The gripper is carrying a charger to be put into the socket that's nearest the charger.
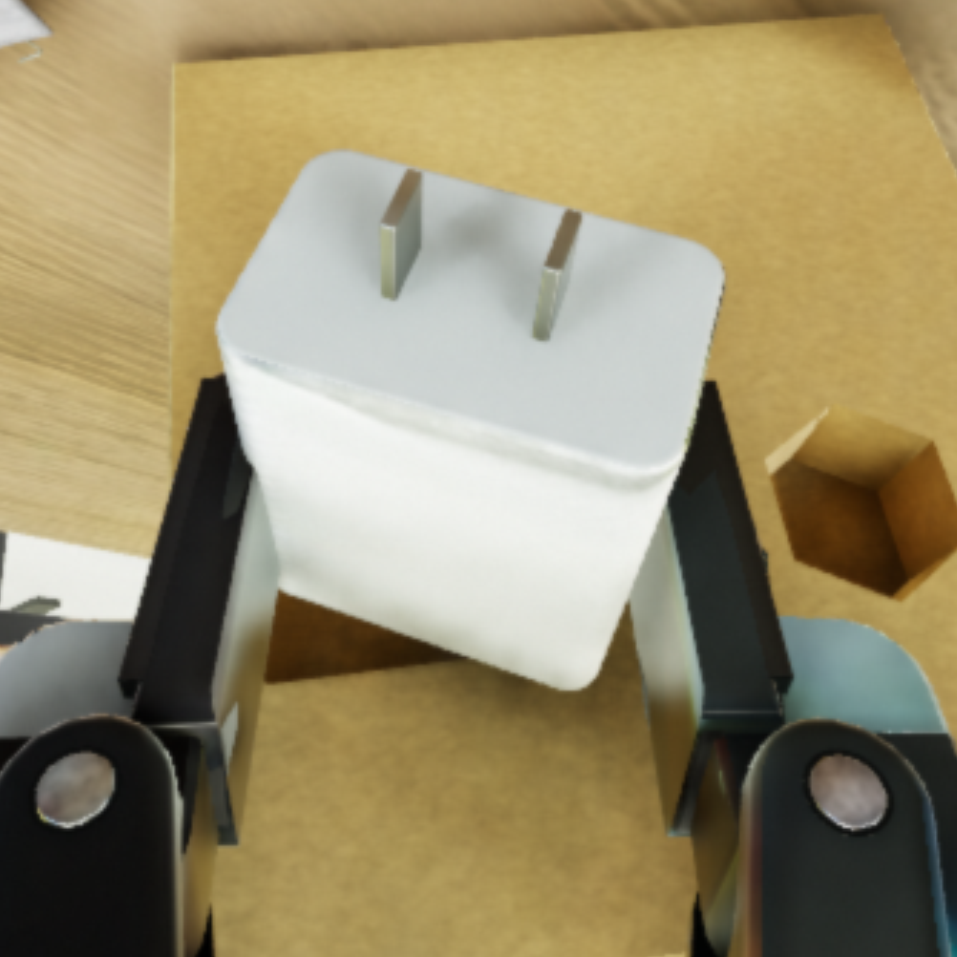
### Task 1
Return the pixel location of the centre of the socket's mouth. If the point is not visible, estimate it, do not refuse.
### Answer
[405, 552]
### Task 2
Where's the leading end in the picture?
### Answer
[456, 546]
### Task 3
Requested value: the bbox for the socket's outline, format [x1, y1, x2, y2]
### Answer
[234, 434, 589, 688]
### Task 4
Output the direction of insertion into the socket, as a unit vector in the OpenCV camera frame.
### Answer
[-0.04, 0.51, 0.86]
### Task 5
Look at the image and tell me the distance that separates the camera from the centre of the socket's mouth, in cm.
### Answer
12.9 cm
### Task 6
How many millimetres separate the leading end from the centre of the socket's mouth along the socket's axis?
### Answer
4.6 mm
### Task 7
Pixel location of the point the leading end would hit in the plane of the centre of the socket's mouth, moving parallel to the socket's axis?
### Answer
[455, 557]
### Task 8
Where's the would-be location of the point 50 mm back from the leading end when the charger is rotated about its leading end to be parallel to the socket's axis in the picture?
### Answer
[476, 340]
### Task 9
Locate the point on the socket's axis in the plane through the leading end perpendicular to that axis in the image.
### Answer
[405, 540]
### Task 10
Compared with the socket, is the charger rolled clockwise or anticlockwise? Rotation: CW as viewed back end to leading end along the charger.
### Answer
clockwise
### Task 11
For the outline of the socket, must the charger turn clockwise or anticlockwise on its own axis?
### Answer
anticlockwise
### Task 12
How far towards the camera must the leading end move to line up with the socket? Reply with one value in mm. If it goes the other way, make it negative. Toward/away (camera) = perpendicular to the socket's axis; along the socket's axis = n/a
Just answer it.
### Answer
-0.5
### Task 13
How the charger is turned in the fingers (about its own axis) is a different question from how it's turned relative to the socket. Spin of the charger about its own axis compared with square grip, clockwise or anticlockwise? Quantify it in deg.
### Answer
clockwise, 18°
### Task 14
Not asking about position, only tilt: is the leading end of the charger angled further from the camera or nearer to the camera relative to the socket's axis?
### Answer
nearer
